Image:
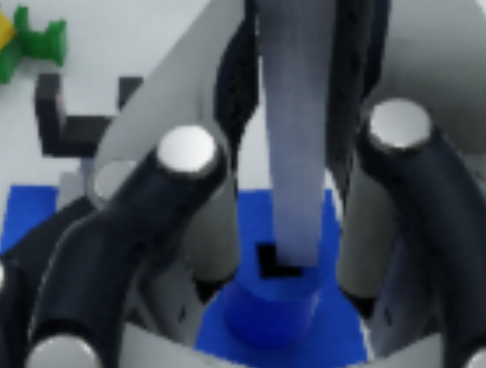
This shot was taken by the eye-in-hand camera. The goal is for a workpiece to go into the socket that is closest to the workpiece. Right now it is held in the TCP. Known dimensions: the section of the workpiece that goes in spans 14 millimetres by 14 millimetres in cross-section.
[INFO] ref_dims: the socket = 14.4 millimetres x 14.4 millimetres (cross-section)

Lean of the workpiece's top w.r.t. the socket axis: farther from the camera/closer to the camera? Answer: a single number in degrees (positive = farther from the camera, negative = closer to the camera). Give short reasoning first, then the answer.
If it were straight, the workpiece would be seen about 35° from end-on
It's seen about 18° from end-on
Its top leans 35 - 18 = 17° closer to the camera, so its leading end points farther from the camera
Answer: -17

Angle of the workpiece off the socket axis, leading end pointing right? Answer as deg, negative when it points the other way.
+5

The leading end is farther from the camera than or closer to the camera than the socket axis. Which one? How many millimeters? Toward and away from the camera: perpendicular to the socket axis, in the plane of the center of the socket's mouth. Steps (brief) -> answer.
Leading end at [297, 248], socket at [279, 259]
Gap along the axis ≈ 4.4 mm
Pushed straight in, it lands at [295, 254]
Its miss has a component of 8.6 px farther from the camera
Scale that way ≈ 2.27 px/mm
Offset = 8.6 / 2.27 = 3.8 mm
Answer: Farther, 3.8 mm

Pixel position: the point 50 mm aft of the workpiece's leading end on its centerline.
[298, 194]

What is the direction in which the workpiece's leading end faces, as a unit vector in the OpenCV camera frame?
[0.02, 0.62, 0.78]
